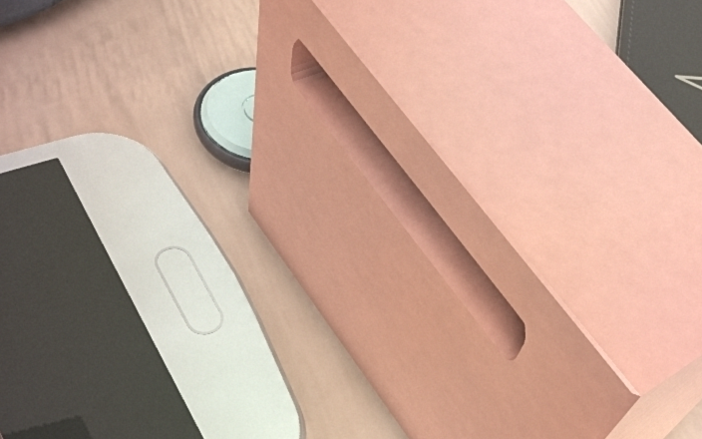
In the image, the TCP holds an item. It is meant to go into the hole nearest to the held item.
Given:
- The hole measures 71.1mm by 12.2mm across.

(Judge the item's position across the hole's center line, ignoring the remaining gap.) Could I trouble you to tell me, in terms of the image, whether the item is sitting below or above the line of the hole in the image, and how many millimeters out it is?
Below, 3 mm
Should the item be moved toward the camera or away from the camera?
toward the camera
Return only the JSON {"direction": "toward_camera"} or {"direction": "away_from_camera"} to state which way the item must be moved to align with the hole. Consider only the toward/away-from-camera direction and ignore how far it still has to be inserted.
{"direction": "toward_camera"}
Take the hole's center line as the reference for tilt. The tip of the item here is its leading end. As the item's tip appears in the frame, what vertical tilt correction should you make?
Tip tilted up
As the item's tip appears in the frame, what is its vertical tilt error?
Tip tilted down
